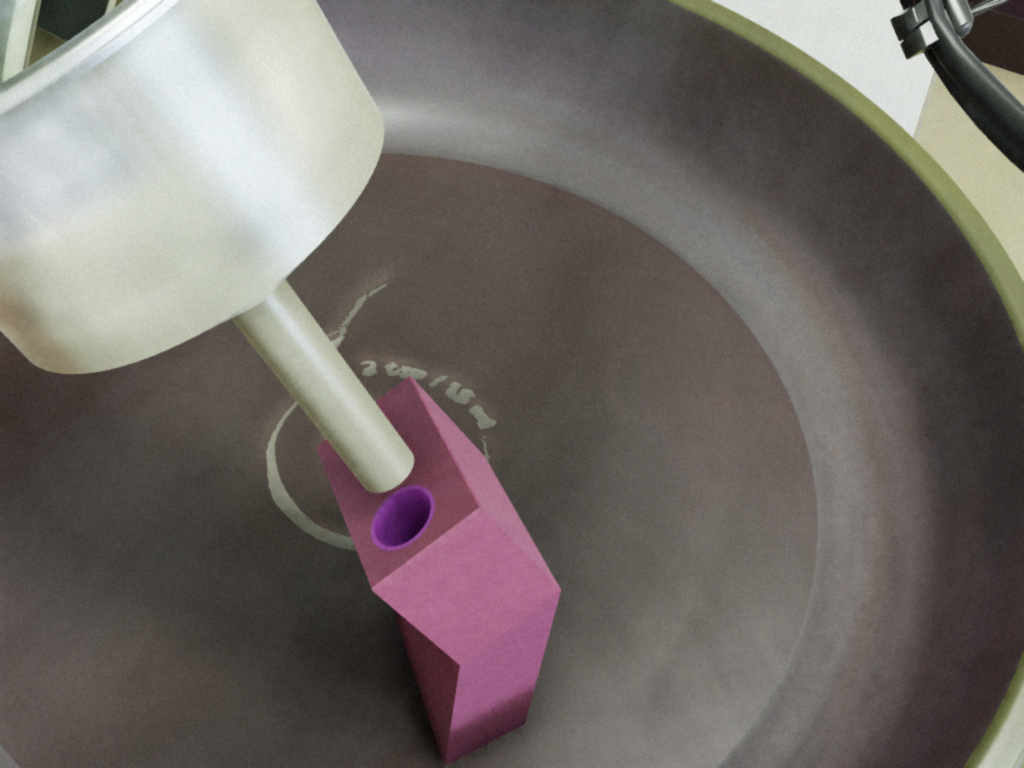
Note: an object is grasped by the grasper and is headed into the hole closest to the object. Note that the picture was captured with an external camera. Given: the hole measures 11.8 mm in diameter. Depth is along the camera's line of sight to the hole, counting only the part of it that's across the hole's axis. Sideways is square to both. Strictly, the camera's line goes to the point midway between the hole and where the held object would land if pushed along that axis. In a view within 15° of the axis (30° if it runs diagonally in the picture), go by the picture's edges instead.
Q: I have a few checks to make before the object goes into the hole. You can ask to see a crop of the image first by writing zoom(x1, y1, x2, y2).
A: zoom(320, 290, 590, 560)
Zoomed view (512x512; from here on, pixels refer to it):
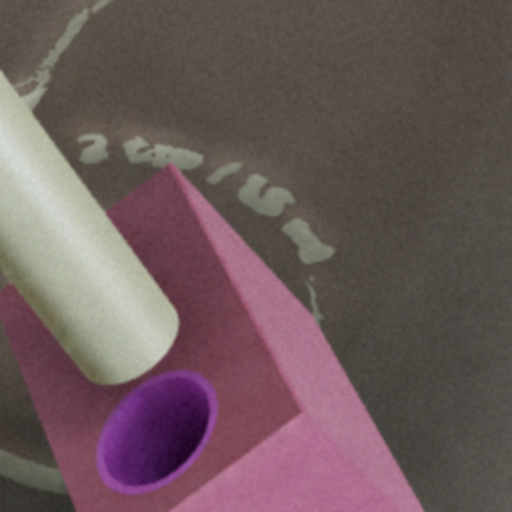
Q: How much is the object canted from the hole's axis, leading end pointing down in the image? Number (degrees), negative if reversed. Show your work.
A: Leading end at [129, 341]
10 mm back along its center line: [74, 268]
If it were straight, that would be at [65, 279]
The difference has a component of 13.4 px up in the image
At about 11.53 px/mm, that's 13.4 / 11.53 = 1.2 mm
Its back end leans asin(1.2 / 10) = 7° that way, so its leading end points down in the image
Answer: +7
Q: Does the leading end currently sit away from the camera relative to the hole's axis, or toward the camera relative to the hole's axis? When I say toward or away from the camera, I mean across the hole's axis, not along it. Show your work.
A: Leading end at [129, 341], hole at [156, 431]
Gap along the axis ≈ 10.7 mm
Pushed straight in, it lands at [193, 404]
Its miss has a component of 8.0 px toward the camera
Scale that way ≈ 7.07 px/mm
Offset = 8.0 / 7.07 = 1.1 mm
Answer: toward
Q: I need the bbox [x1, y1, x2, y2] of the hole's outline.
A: [104, 377, 209, 486]
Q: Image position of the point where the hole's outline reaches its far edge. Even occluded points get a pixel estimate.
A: [127, 402]
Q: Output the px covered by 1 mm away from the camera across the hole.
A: 7.1
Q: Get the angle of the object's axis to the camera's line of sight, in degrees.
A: 53 degrees
